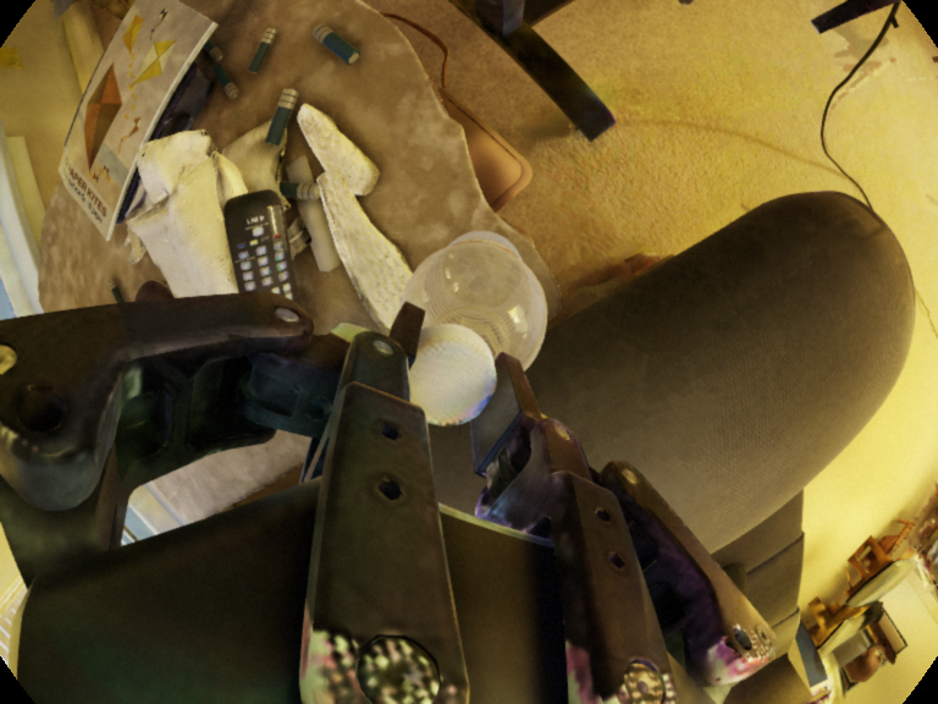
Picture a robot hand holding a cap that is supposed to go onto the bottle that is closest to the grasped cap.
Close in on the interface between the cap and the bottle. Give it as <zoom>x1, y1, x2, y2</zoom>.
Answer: <zoom>360, 270, 560, 470</zoom>
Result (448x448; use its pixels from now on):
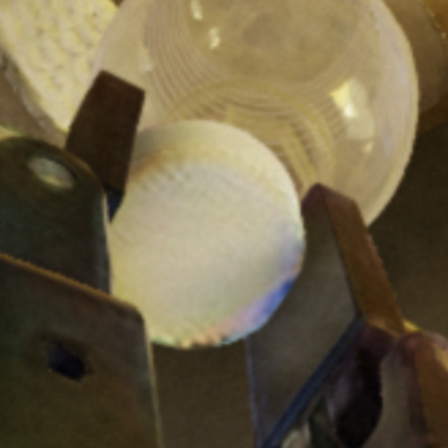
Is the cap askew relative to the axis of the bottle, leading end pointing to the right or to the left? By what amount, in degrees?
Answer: 7° left
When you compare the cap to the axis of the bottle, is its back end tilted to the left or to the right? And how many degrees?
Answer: 7° right
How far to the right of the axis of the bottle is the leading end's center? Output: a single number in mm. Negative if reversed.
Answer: -5.1
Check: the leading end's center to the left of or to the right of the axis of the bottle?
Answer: Left
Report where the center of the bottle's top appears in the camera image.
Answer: [234, 197]
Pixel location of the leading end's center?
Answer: [191, 221]
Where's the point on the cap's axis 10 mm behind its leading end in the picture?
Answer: [191, 254]
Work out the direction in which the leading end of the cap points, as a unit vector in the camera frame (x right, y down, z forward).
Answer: [-0.05, -0.38, 0.92]
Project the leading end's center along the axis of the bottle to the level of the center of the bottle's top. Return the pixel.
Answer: [199, 194]
